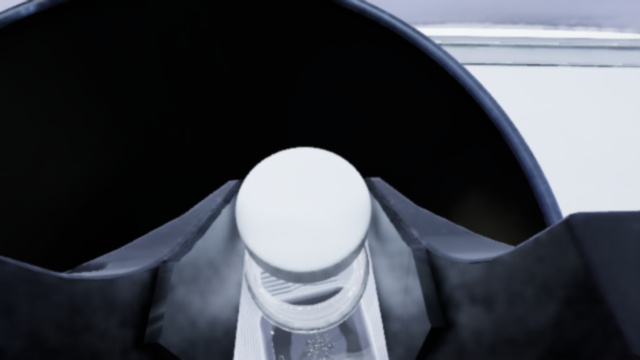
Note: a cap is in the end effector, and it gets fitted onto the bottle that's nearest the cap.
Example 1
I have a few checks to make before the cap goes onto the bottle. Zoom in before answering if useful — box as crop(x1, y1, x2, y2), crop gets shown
crop(130, 40, 450, 360)
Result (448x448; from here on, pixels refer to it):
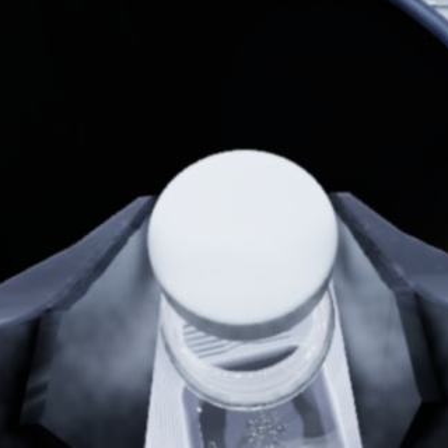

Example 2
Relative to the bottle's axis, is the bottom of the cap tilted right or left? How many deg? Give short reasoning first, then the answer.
Bottom at [244, 252]
10 mm back along its center line: [243, 234]
If it were straight, that would be at [242, 234]
The difference has a component of 0.3 px right
At about 4.81 px/mm, that's 0.3 / 4.81 = 0.1 mm
Its top leans asin(0.1 / 10) = 1° that way, so its bottom points left
Answer: Left, 1°

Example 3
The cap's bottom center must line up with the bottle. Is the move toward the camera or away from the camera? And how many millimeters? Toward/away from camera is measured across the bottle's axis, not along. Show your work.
Bottom at [244, 252], bottle at [244, 296]
Gap along the axis ≈ 0.3 mm
Pushed straight on, it lands at [244, 253]
Its miss has a component of 43.0 px away from the camera
Scale that way ≈ 4.31 px/mm
Offset = 43.0 / 4.31 = 10.0 mm
Answer: Toward, 10.0 mm
